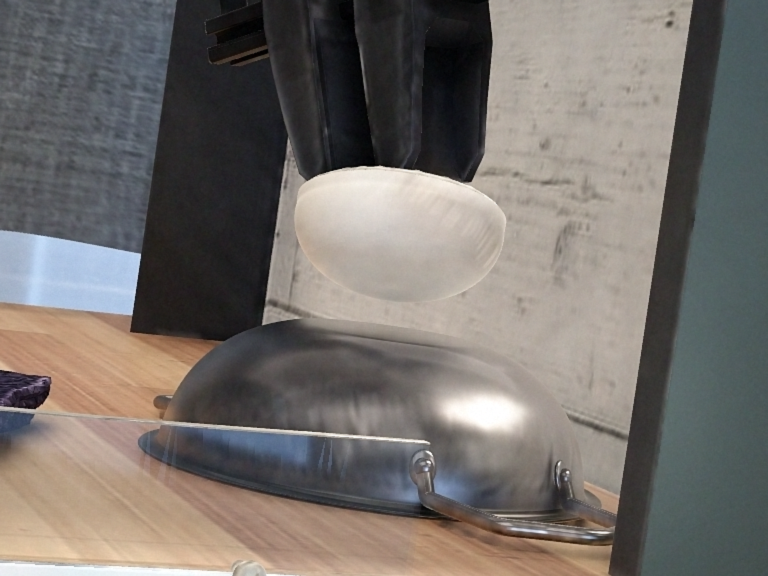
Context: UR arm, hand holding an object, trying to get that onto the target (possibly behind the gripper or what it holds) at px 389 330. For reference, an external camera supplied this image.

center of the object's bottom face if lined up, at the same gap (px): [395, 292]
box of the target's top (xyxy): [287, 314, 493, 347]
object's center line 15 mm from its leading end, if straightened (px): [398, 220]
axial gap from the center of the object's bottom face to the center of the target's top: 8 mm
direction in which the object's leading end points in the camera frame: [-0.15, 0.95, -0.28]
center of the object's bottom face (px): [388, 290]
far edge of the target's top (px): [390, 322]
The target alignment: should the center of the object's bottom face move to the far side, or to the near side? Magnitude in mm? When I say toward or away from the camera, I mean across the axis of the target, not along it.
Can't tell exactly from this view: probably between 4 mm to the near side and 8 mm to the far side. A closer look or another angle would help.
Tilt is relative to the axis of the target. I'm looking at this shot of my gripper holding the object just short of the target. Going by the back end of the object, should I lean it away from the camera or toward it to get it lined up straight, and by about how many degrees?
Toward the camera, 19°
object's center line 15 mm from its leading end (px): [398, 224]
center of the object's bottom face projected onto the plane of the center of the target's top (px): [383, 329]
